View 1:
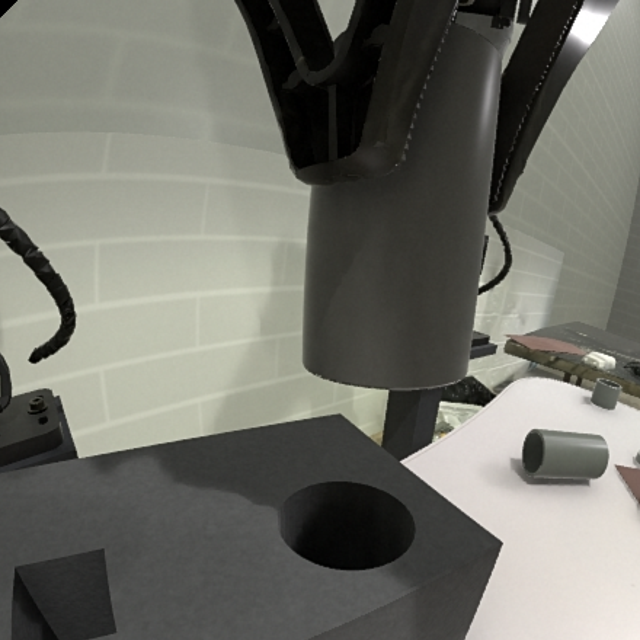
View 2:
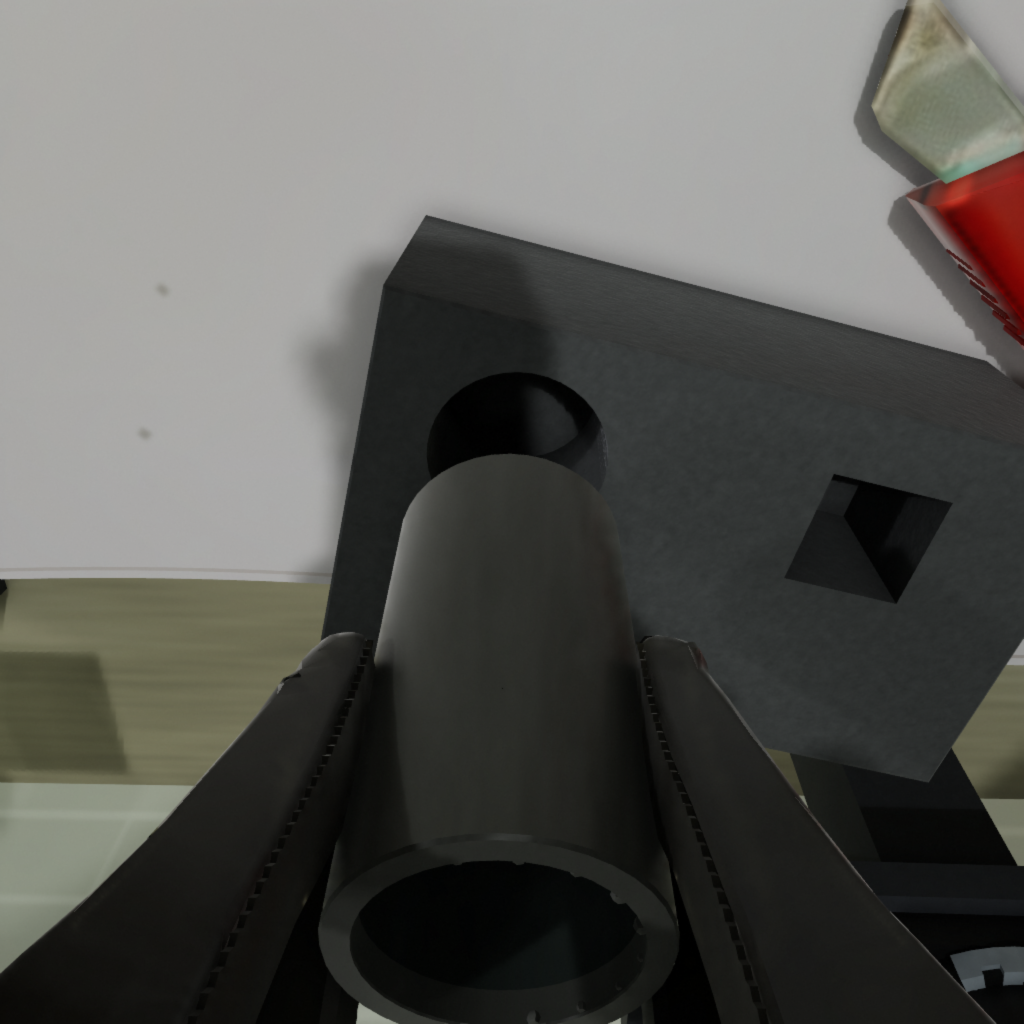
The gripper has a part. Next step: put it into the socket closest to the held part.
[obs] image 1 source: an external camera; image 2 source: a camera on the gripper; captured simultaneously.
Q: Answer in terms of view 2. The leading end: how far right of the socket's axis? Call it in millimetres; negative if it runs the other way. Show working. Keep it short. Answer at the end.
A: Leading end at (509, 547), socket at (517, 458)
Gap along the axis ≈ 34.2 mm
Pushed straight in, it lands at (517, 430)
Its miss has a component of 1.8 px left
Scale that way ≈ 6.49 px/mm
Offset = 1.8 / 6.49 = 0.3 mm
Answer: -0.3
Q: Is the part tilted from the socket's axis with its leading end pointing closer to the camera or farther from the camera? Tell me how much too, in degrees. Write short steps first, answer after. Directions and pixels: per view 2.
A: If it were straight, the part would be seen about 31° from end-on
It's seen about 36° from end-on
Its tail end leans 36 - 31 = 5° farther from the camera, so its leading end points closer to the camera
Answer: closer, 5°
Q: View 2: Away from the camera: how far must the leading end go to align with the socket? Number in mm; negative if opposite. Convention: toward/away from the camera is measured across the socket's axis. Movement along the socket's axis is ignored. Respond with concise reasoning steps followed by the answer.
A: View 2: leading end at (509, 547), socket at (517, 458)
View 1: leading end at (384, 364), socket at (346, 520)
Let g be the gap along the axis, d the offset away from view 2's camera, and s the offset to the right in view 2
s ≈ -0.3 mm
In view 2 it looks 10.6 mm out along the axis: 0.43 g + 0.9 d = 10.6
In view 1 it looks 24.4 mm out along the axis: 0.77 g + 0.45 d - 0.45 s = 24.4
Solving: g = 34.2 mm, d = -4.5 mm
Answer: 4.5
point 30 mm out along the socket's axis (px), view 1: (360, 380)
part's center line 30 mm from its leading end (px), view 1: (402, 171)
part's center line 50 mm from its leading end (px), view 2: (498, 950)
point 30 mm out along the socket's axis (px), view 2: (510, 561)
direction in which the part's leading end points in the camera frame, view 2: [0.01, -0.55, 0.84]
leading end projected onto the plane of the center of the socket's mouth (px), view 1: (363, 531)
